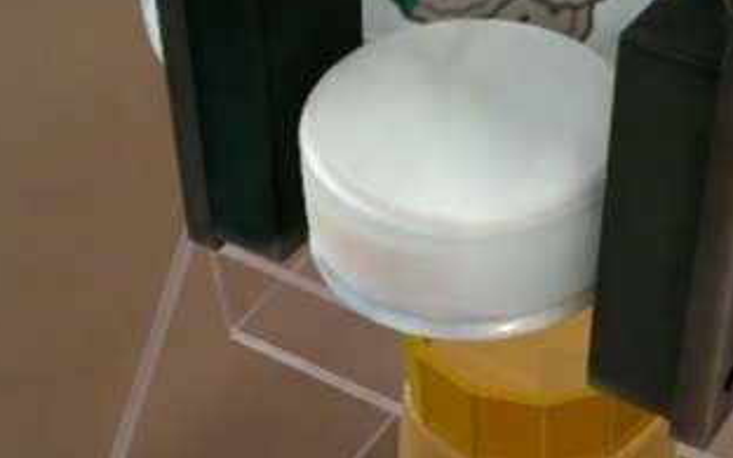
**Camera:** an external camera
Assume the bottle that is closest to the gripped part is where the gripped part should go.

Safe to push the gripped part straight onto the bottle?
No. Move the gripped part 8 mm right and 5 mm to the near side. Then slide it straight on.
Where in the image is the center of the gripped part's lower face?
(472, 227)
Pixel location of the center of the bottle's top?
(537, 303)
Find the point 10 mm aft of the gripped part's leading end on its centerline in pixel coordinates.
(470, 161)
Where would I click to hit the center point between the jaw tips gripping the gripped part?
(468, 304)
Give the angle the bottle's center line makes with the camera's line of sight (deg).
45
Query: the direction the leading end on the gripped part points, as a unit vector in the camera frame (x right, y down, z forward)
[0.04, 0.67, 0.74]
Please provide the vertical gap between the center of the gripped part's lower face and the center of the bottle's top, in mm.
8
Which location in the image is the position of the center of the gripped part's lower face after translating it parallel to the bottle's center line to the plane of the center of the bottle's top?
(474, 277)
